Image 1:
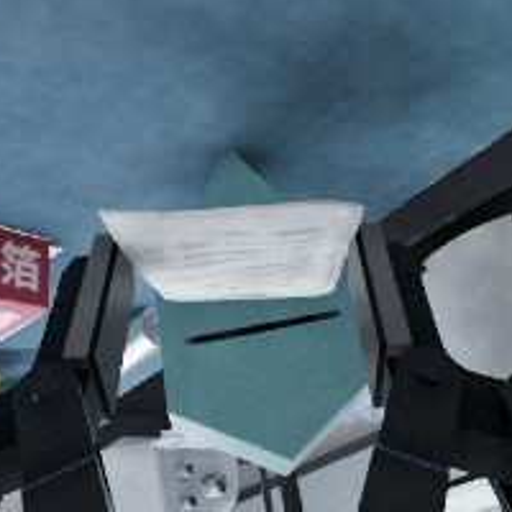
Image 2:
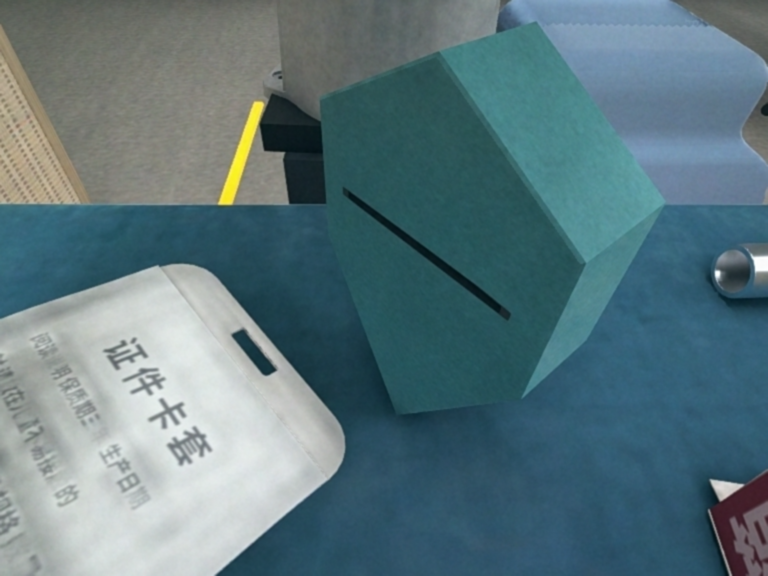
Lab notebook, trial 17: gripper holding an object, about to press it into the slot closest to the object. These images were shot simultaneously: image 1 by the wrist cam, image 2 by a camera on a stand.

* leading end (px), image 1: (248, 297)
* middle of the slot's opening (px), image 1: (264, 327)
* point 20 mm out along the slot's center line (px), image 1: (265, 308)
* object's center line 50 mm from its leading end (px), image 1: (241, 262)
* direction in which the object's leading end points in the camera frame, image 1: [0.05, 0.46, 0.89]
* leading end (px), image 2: (271, 341)
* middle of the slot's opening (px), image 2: (415, 244)
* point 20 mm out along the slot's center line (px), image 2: (356, 277)
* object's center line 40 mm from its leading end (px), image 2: (46, 459)
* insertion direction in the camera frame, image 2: [0.76, -0.45, 0.47]
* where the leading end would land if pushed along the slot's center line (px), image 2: (439, 244)
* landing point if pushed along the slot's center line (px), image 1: (247, 345)

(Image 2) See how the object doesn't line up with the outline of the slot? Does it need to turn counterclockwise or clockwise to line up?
counterclockwise

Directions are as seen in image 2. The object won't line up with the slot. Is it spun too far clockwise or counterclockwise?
It's spun 9° too far clockwise.

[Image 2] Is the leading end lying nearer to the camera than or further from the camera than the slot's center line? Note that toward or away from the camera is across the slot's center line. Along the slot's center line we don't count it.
nearer

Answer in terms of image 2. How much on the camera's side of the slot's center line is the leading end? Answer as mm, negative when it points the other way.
9.6

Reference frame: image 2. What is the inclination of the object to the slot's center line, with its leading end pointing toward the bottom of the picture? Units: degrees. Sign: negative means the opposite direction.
3

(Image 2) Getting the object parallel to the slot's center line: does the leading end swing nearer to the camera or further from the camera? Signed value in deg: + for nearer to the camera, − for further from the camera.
12

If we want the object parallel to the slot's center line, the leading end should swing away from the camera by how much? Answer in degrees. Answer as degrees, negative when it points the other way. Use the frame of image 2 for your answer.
-12

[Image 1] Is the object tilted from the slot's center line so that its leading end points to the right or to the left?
right

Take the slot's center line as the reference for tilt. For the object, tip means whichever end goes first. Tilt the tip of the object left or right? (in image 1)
Left
